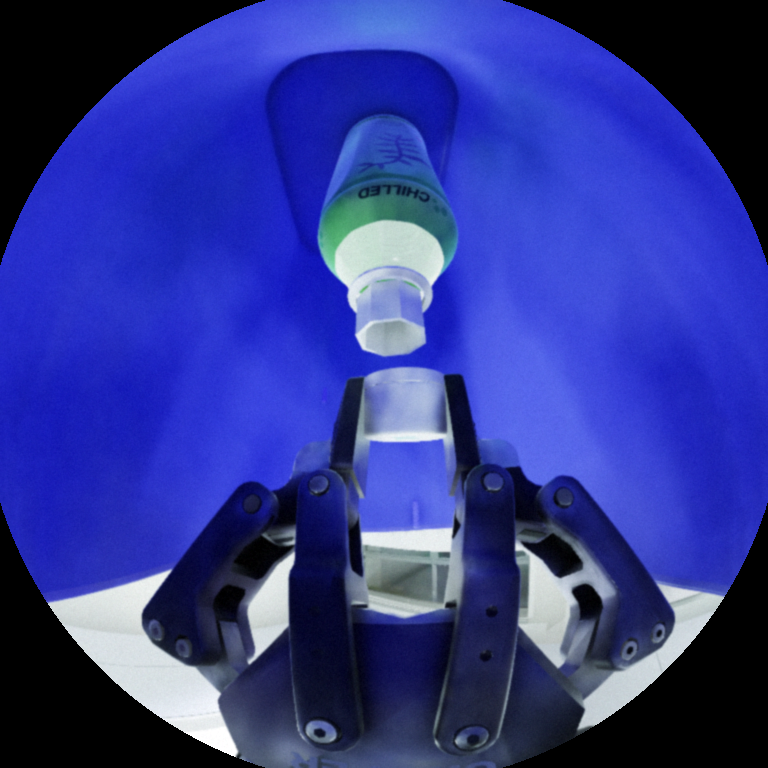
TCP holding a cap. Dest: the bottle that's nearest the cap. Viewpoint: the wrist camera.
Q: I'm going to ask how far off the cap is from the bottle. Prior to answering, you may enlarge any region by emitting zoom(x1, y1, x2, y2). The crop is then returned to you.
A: zoom(310, 280, 520, 490)
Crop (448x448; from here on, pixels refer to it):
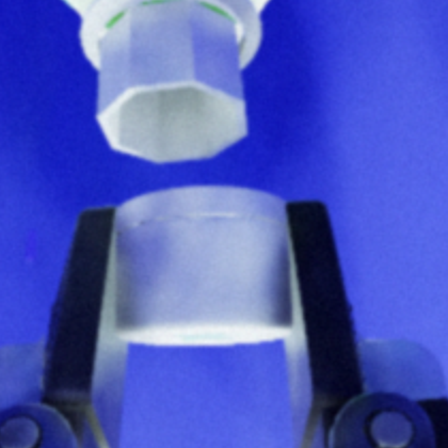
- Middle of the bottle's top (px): (174, 126)
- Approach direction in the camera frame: [-0.01, -0.92, 0.40]
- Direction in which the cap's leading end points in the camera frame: [-0.01, -0.95, 0.30]
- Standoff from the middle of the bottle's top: 11 mm
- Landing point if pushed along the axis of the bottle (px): (199, 158)
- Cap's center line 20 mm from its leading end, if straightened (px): (207, 330)
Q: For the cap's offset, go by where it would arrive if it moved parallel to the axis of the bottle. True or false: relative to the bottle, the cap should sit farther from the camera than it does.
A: False
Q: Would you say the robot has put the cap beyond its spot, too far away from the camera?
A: Yes
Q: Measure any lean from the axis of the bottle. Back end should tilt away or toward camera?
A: toward
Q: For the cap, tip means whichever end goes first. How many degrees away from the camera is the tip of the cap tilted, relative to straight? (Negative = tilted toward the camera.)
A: -6°
